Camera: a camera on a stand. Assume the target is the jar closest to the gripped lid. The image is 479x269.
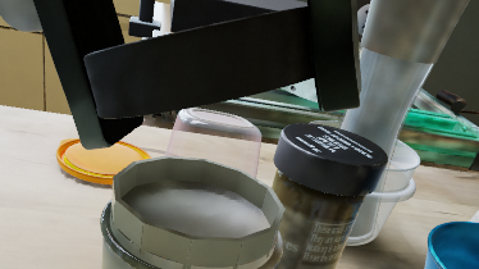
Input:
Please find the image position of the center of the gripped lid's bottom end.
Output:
[210, 92]

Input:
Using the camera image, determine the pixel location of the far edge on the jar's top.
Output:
[205, 158]

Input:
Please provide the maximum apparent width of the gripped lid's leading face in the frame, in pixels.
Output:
232

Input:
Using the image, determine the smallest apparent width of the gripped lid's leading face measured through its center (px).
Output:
20

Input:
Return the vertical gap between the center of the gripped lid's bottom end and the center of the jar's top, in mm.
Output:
25

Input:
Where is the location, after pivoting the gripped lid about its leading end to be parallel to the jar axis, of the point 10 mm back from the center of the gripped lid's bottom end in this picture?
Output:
[219, 43]

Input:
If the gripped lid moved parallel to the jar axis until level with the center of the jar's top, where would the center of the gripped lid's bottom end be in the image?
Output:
[192, 192]

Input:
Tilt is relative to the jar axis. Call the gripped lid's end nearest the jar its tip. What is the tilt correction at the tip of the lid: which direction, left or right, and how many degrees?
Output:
Left, 21°

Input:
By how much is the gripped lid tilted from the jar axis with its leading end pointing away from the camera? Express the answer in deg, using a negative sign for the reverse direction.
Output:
-10

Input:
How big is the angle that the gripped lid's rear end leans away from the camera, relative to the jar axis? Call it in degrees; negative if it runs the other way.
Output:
10

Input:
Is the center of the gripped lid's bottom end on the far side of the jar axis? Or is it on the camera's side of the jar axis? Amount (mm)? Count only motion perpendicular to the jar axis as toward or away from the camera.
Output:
1 mm to the camera's side
